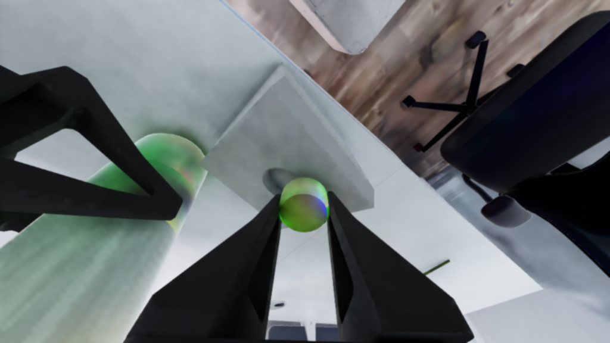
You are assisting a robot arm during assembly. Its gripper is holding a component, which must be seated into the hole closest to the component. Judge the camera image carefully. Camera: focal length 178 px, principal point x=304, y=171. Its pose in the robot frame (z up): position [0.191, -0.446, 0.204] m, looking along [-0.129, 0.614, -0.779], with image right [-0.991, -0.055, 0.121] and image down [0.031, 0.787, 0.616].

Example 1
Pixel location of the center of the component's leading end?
x=304, y=198
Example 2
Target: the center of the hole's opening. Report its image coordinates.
x=284, y=185
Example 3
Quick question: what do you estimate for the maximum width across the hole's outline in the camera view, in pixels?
48 px
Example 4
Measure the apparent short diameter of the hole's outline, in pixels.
29 px
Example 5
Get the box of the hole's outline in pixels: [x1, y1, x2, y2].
[262, 167, 306, 200]
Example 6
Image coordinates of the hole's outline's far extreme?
x=279, y=198
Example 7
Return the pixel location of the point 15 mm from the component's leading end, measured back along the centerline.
x=303, y=211
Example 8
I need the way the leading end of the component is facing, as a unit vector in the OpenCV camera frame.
[0.02, -0.40, 0.91]
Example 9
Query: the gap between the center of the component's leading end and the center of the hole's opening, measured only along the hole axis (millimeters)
9.5 mm
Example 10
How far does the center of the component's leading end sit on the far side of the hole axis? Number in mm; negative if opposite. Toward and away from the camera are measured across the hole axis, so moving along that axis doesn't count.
-8.6
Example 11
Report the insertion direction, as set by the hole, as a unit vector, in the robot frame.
[-0.38, -0.10, -0.92]
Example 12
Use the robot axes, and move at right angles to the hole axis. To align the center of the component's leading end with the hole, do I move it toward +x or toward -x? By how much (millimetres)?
+x, 16.6 mm
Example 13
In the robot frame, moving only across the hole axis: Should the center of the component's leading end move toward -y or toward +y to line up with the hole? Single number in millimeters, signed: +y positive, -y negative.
3.8
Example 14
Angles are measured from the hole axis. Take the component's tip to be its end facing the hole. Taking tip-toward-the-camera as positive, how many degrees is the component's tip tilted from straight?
-23 degrees
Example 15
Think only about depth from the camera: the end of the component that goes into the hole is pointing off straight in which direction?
Away from the camera
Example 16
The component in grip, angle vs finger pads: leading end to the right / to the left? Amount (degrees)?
0°
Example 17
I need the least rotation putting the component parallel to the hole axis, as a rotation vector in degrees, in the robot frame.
[-19, 14, 6]
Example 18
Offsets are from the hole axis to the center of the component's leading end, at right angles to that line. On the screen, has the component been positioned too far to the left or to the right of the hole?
It has been positioned too far to the right.
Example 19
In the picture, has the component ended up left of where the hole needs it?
No
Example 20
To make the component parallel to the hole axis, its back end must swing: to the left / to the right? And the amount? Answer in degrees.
left, 7°
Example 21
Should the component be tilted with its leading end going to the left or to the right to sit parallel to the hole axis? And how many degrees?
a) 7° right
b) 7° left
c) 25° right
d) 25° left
a
